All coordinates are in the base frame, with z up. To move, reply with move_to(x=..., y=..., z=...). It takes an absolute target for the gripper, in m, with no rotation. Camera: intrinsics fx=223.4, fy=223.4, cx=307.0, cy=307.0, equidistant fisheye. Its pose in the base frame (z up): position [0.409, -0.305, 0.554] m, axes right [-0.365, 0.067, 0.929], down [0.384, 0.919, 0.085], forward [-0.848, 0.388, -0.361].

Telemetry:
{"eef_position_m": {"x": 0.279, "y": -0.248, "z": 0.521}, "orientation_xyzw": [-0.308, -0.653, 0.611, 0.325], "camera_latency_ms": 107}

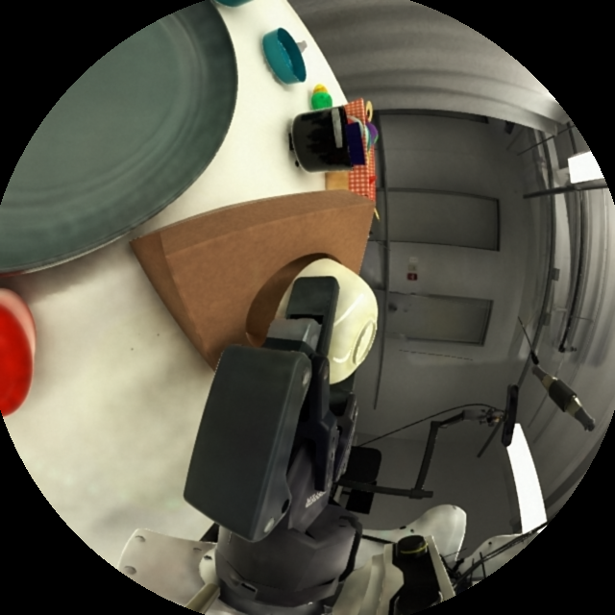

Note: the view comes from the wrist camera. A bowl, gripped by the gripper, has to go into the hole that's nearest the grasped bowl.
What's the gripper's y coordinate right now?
-0.248 m
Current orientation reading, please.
[-0.308, -0.653, 0.611, 0.325]
